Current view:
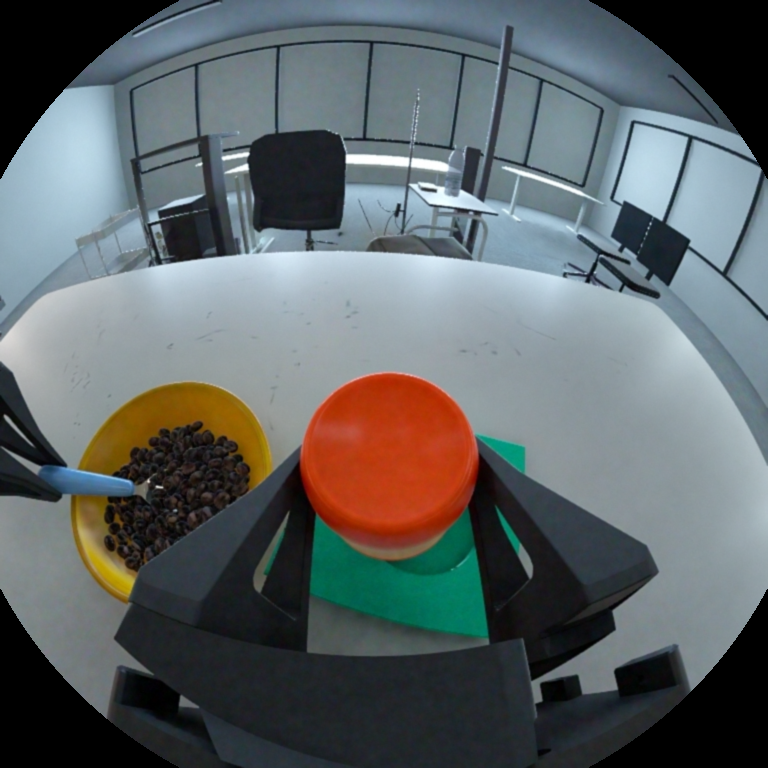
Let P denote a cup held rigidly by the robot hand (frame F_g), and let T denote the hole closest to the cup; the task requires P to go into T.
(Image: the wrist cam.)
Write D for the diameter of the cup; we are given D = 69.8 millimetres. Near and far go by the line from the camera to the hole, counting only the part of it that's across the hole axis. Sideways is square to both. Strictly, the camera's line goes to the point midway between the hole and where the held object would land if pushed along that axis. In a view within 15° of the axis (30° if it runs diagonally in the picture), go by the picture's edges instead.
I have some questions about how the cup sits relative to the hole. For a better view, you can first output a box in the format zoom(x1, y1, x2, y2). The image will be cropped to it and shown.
zoom(220, 270, 600, 650)
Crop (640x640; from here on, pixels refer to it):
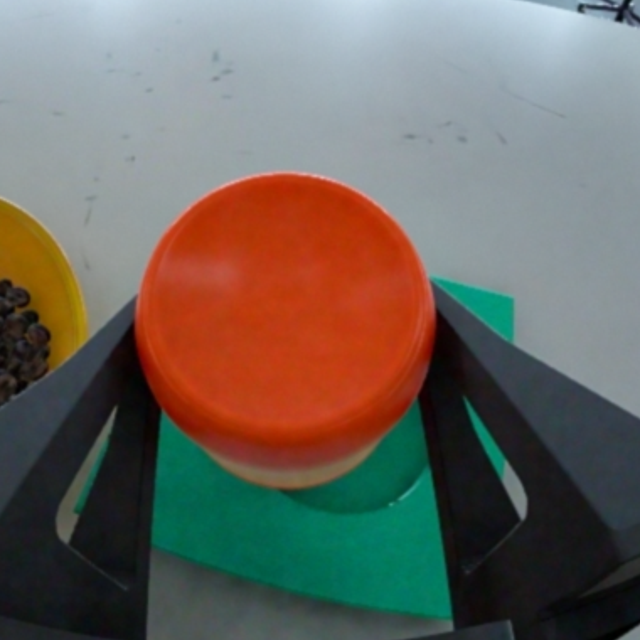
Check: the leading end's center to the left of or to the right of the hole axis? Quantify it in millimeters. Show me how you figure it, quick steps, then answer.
Leading end at (289, 382), hole at (346, 413)
Gap along the axis ≈ 10.0 mm
Pushed straight in, it lands at (286, 392)
Its miss has a component of 63.8 px to the left
Scale that way ≈ 2.92 px/mm
Offset = 63.8 / 2.92 = 21.8 mm
Final answer: 21.8 mm left
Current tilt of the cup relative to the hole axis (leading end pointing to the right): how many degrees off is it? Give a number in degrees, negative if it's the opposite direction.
1
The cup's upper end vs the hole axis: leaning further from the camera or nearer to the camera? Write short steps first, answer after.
Leading end at (289, 382)
50 mm back along its center line: (286, 346)
If it were straight, that would be at (308, 308)
The difference has a component of 41.1 px nearer to the camera
At about 3.76 px/mm, that's 41.1 / 3.76 = 10.9 mm
Its upper end leans asin(10.9 / 50) = 13° that way, so its leading end points further from the camera
Final answer: nearer
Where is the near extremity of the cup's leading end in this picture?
(241, 478)
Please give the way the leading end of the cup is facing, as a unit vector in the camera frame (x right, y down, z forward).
[0.03, 0.52, 0.85]
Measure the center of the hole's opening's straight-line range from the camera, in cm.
17.7 cm
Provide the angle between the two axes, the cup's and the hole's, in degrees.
13
